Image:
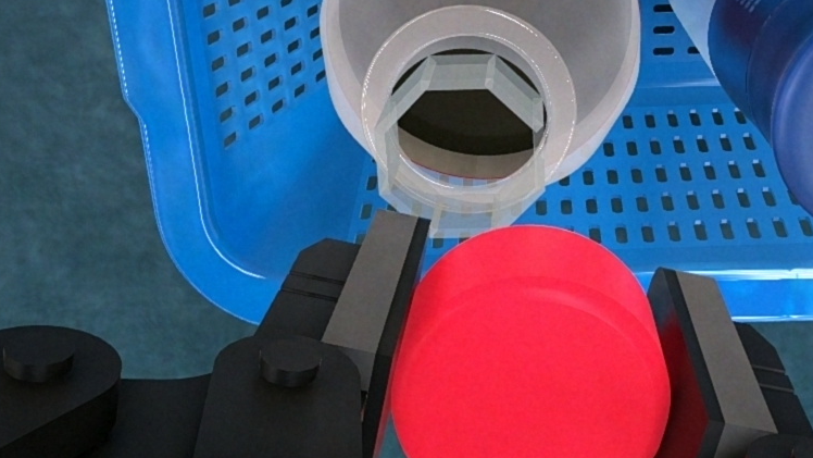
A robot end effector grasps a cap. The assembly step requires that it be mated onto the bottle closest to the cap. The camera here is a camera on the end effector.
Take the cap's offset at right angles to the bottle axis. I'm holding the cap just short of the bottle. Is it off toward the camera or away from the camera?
It's off away from the camera.
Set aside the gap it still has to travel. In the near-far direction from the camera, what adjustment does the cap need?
Move it nearer the camera.
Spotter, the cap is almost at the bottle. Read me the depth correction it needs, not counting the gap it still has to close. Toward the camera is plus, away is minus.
+13.1 mm
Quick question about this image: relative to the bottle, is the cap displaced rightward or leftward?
It's displaced rightward.
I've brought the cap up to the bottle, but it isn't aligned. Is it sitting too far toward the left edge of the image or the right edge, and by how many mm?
The right edge, 10.1 mm
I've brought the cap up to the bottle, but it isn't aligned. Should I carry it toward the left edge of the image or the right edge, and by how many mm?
The left edge, 10.1 mm
